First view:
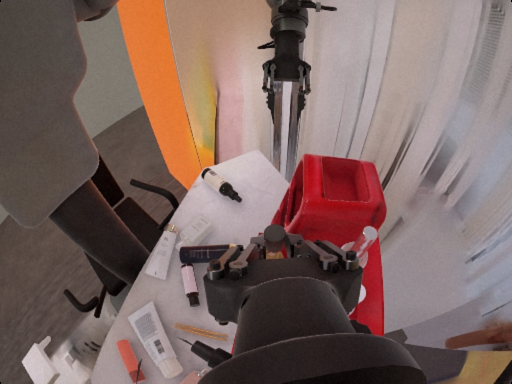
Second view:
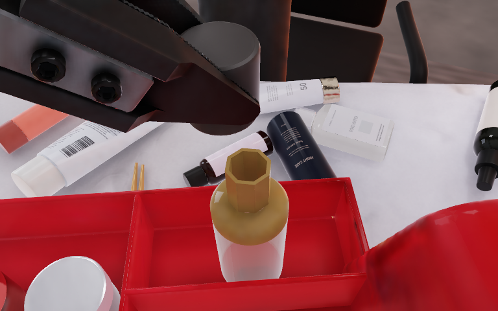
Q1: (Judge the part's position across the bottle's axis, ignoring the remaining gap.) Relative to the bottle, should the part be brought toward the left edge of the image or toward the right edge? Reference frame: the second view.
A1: It should be brought toward the right edge.

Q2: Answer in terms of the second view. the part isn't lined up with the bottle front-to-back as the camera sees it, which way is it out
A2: forward, toward the camera

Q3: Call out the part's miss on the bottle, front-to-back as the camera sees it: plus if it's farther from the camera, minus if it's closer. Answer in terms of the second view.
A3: -3.6 mm
